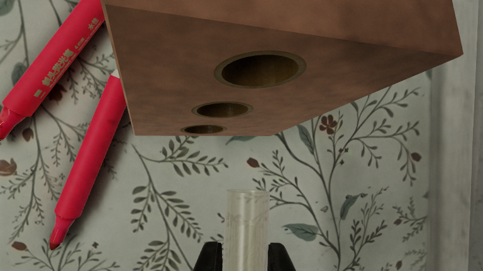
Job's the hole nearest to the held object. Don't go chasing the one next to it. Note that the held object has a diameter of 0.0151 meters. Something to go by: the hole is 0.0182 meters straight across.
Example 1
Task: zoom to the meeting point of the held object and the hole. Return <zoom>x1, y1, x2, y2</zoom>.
<zoom>110, 21, 360, 271</zoom>
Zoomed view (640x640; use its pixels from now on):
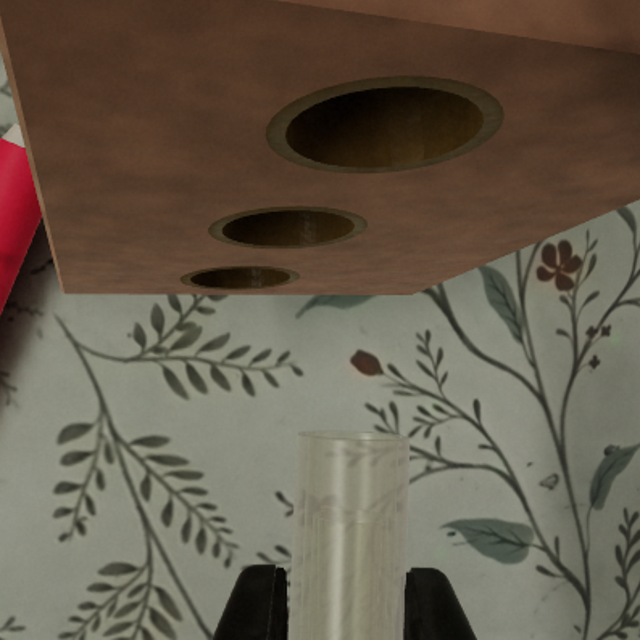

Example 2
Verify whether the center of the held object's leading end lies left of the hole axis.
No

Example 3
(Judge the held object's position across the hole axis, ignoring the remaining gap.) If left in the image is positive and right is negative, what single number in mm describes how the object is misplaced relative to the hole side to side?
-7.3 mm

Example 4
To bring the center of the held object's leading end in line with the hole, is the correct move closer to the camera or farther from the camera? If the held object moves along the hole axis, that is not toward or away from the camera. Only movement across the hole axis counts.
Closer

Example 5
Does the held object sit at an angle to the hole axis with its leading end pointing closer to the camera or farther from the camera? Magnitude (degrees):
Closer, 3°

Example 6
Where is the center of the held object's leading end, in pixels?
[353, 434]

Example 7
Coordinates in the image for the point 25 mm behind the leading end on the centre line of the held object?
[346, 629]

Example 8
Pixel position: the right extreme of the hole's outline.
[354, 226]

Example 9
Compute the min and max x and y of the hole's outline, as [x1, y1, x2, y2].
[221, 210, 354, 246]

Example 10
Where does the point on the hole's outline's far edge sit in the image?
[291, 245]

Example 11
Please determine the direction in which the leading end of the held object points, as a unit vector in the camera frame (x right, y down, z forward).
[0.04, -0.99, 0.13]

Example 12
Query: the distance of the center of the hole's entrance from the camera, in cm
9.6 cm

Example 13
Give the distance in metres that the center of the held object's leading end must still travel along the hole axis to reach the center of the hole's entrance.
0.0284 m

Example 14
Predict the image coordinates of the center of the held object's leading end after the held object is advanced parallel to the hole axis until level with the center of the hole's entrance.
[341, 231]

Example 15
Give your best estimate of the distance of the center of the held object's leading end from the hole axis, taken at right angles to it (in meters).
0.0076 m
